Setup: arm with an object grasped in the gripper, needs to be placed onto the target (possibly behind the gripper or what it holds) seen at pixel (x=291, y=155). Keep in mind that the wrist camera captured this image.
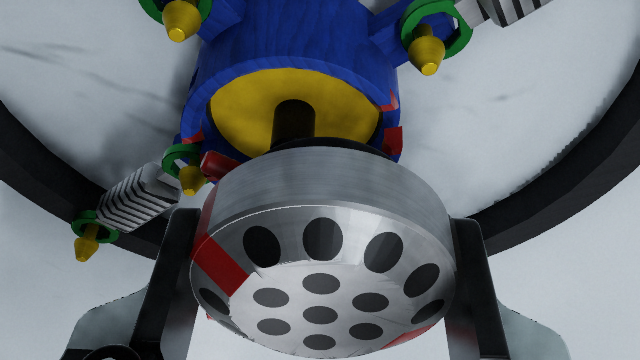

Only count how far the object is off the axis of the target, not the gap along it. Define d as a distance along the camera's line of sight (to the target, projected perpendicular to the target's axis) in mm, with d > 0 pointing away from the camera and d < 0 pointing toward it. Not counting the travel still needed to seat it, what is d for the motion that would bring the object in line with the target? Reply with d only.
-8.6
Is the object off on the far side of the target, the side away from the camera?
Yes
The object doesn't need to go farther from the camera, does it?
No, it doesn't.
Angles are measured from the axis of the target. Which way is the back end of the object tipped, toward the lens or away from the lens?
Toward the lens
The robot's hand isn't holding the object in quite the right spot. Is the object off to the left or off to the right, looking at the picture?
It's off to the right.
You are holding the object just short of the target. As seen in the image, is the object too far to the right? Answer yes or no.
Yes
